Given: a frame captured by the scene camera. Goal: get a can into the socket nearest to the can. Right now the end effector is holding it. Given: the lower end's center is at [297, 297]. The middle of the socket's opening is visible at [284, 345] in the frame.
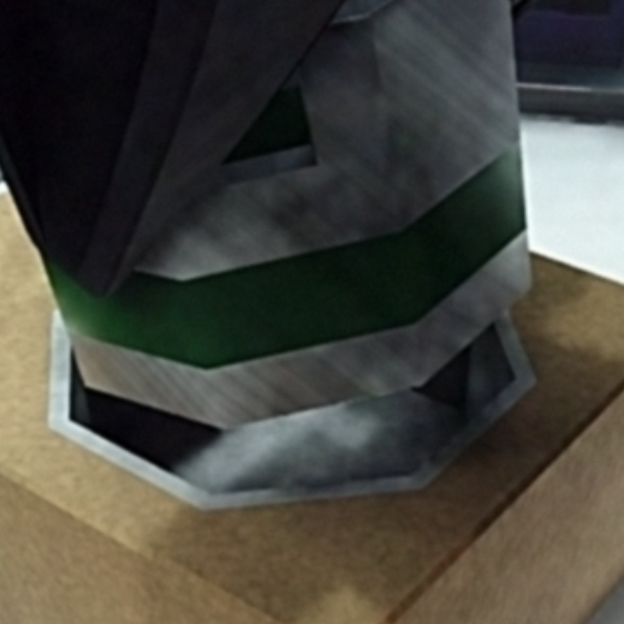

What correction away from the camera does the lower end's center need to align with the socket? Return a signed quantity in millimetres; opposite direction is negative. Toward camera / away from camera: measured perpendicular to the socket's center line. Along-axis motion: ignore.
2
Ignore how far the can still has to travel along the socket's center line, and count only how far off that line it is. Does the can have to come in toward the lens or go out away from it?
out
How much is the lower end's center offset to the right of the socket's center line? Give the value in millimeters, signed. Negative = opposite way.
1
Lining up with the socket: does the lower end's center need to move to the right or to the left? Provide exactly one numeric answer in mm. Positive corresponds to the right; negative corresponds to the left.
-1
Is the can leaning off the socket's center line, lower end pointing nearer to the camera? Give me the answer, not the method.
yes
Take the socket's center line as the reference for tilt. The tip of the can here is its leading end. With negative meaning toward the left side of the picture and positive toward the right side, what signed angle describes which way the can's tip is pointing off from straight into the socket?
+9°
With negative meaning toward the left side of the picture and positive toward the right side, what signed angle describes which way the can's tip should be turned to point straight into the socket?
-9°
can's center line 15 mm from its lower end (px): [266, 145]
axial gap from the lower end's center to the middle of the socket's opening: 7 mm
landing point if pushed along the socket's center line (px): [299, 357]
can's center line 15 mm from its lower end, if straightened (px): [293, 149]
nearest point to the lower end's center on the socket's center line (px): [282, 285]
